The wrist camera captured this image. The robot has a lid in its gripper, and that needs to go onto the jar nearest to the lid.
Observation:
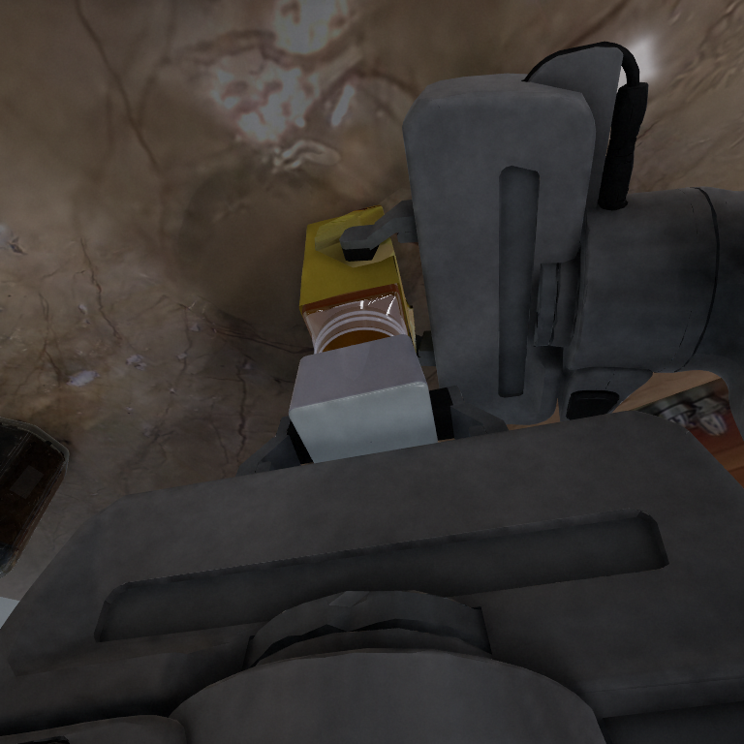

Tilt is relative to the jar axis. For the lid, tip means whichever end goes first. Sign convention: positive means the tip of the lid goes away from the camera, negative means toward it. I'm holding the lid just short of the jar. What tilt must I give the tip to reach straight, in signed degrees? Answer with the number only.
-2.8
